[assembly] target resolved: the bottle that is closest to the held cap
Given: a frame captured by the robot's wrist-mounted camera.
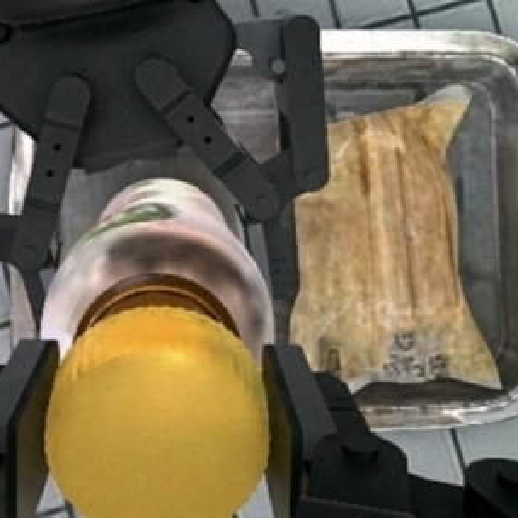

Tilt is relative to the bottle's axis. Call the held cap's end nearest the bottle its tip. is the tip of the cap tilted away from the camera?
no

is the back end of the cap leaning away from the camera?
yes

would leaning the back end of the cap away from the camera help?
no

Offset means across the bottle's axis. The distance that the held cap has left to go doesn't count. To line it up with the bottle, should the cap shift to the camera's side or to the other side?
the other side

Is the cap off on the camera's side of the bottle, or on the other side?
the camera's side

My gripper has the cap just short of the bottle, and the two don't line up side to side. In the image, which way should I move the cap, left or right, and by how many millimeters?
Left, 0.7 mm

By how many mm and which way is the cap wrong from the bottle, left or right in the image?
0.7 mm right

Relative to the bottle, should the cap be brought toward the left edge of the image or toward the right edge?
It should be brought toward the left edge.
